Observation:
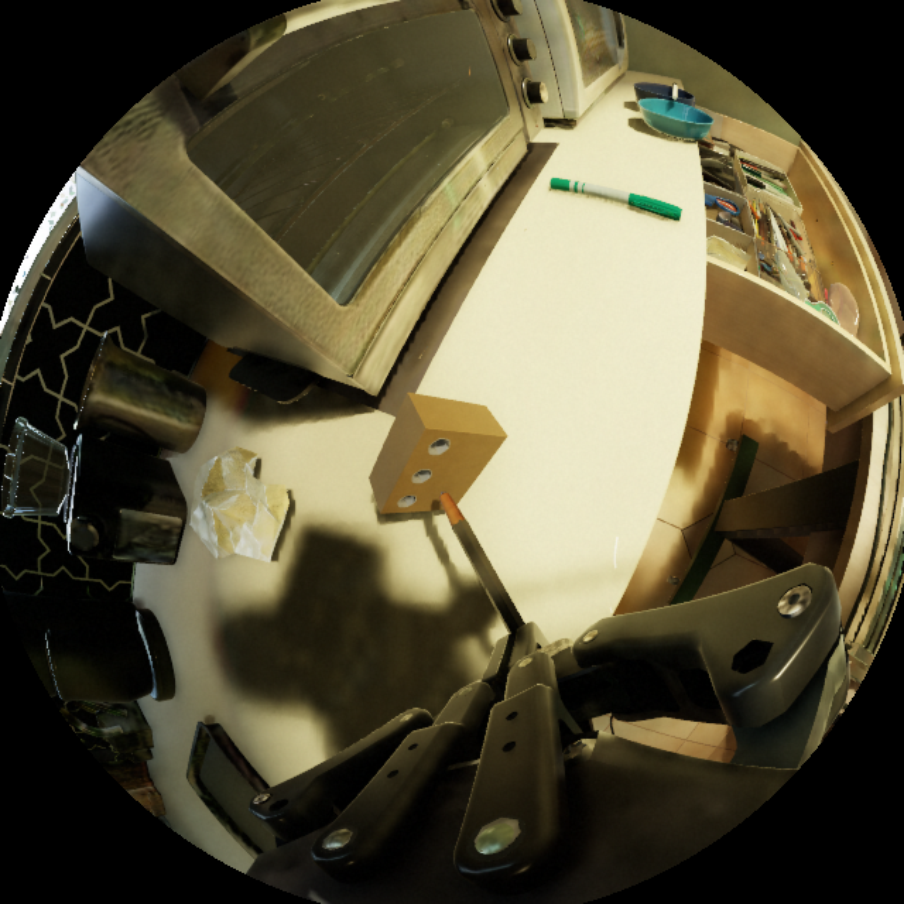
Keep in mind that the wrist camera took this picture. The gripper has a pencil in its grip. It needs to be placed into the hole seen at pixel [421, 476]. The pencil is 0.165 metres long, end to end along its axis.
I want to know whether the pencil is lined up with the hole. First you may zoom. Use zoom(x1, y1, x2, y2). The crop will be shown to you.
zoom(350, 420, 500, 570)
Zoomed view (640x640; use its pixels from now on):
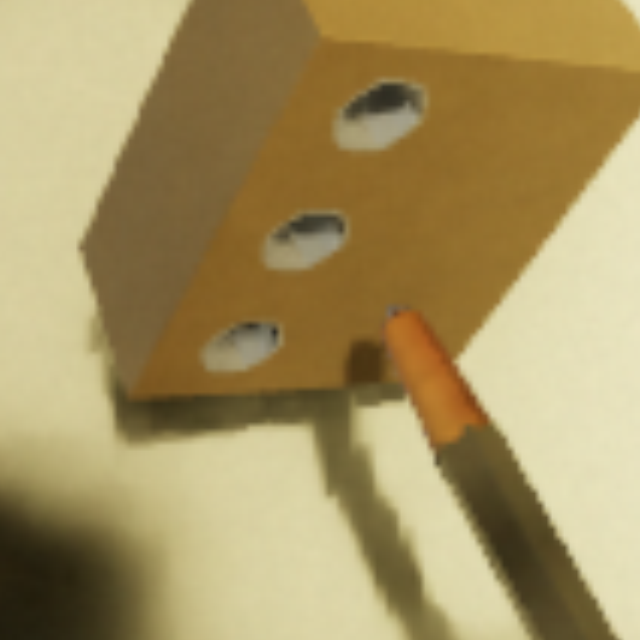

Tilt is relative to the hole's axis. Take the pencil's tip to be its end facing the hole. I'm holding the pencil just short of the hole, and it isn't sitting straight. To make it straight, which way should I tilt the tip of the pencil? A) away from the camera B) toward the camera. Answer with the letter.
A

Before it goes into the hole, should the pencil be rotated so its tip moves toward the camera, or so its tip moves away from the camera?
It should be rotated so its tip moves away from the camera.

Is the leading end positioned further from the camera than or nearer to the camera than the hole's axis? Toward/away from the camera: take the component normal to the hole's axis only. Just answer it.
further

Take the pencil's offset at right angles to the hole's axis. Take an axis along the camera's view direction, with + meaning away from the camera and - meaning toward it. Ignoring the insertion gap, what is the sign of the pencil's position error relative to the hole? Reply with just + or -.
+

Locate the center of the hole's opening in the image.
(305, 241)

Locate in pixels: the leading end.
(390, 303)

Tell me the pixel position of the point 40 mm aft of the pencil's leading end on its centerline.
(565, 624)

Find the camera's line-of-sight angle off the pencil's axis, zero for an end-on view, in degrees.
64°

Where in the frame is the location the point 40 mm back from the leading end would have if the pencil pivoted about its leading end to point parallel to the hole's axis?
(550, 623)

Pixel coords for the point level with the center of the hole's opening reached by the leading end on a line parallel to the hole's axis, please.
(359, 240)
